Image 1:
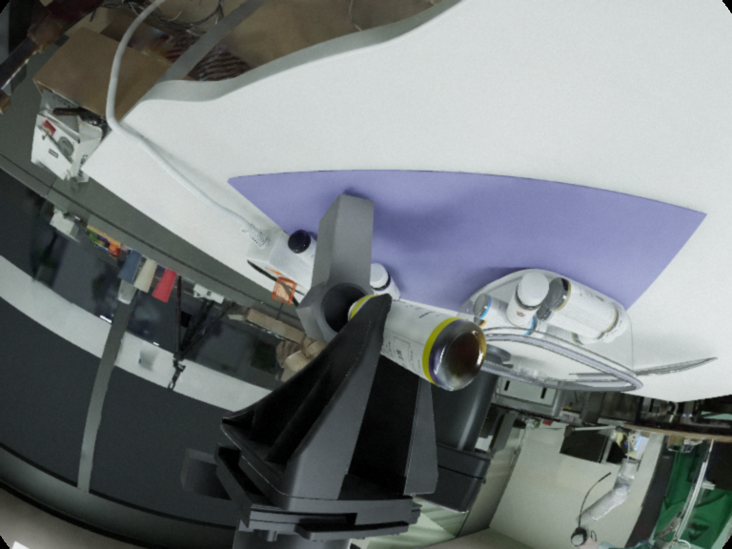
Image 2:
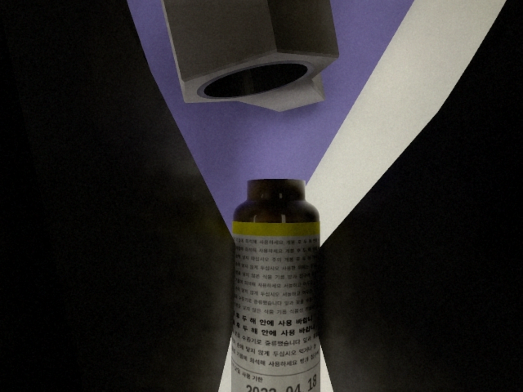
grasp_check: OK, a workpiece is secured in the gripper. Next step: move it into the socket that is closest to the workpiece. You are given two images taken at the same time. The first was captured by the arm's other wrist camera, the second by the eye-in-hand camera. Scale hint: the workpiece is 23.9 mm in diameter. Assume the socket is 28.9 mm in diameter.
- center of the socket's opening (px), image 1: (347, 310)
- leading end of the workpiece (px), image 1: (362, 315)
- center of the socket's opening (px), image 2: (255, 82)
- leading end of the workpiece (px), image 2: (275, 181)
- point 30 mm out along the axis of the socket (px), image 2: (277, 188)
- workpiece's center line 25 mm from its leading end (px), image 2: (275, 272)
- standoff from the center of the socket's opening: 27.7 mm
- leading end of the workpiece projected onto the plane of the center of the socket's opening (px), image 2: (255, 79)
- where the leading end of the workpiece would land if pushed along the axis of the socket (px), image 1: (346, 315)
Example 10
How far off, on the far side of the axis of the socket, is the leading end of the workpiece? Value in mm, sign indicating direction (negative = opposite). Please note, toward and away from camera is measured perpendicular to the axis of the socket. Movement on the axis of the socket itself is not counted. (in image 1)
-1.3
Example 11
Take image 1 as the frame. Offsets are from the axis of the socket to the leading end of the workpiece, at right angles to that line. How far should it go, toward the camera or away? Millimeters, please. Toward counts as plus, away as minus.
-1.3 mm
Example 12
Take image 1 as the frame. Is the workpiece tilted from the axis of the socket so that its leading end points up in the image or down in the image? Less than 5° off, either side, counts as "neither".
up
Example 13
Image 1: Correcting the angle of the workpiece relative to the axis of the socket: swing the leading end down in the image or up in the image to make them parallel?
down
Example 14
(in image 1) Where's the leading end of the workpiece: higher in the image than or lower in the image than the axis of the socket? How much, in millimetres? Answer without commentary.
2.9 mm lower
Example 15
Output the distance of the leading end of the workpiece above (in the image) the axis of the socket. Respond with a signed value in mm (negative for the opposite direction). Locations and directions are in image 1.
-2.9
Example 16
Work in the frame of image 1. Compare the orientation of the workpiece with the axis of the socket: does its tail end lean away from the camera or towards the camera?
away
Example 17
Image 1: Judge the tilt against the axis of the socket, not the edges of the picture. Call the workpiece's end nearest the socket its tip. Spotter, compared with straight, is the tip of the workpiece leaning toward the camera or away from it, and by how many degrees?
Toward the camera, 7°
